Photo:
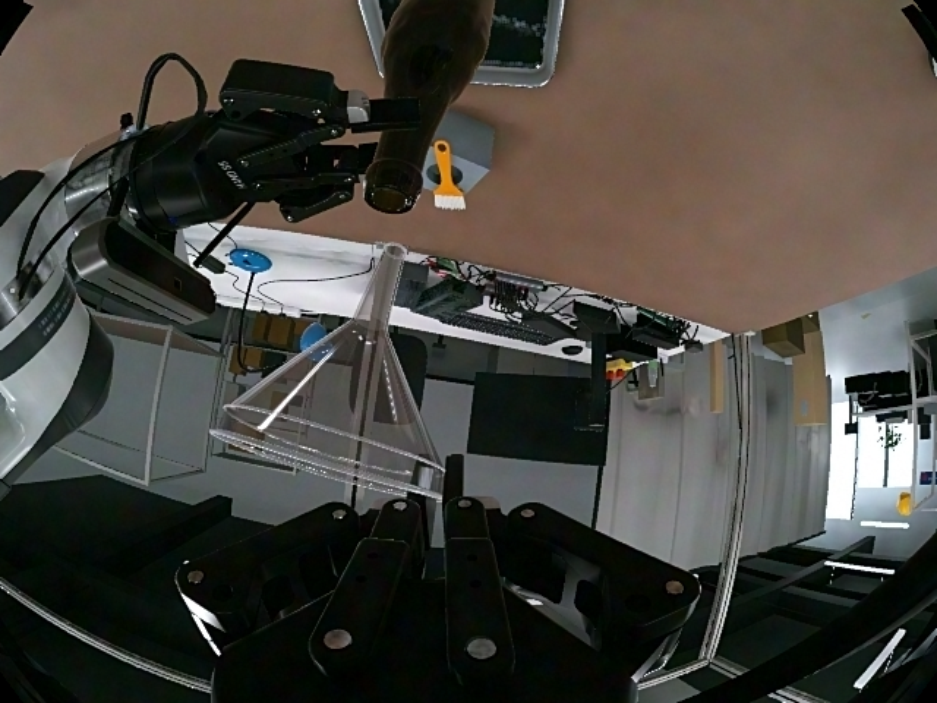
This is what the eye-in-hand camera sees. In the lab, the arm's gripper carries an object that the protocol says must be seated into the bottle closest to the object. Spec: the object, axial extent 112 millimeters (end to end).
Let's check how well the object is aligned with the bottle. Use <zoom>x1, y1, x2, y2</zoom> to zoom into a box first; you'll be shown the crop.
<zoom>310, 150, 500, 340</zoom>
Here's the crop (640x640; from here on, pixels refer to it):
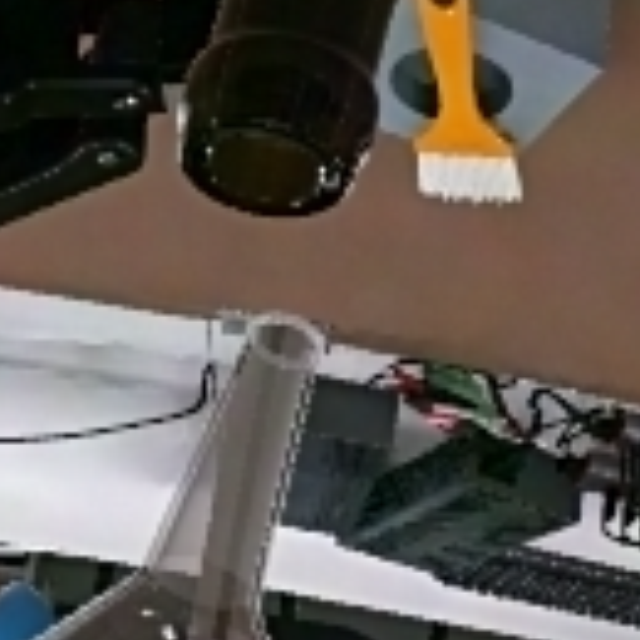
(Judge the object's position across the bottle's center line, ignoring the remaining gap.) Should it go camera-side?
No.
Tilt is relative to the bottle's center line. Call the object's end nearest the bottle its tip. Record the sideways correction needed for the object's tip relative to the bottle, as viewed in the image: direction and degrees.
Left, 7°
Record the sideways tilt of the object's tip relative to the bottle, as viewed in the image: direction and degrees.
Right, 7°
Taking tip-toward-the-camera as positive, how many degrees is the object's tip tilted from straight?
-10 degrees
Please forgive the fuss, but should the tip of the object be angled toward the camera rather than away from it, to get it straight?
Yes
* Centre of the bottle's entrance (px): [263, 172]
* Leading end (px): [287, 336]
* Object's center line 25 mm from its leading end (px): [237, 473]
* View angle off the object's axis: 54°
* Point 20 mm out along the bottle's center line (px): [237, 277]
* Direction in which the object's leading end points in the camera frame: [0.18, -0.89, 0.41]
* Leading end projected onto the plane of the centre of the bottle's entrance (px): [323, 168]
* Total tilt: 13°
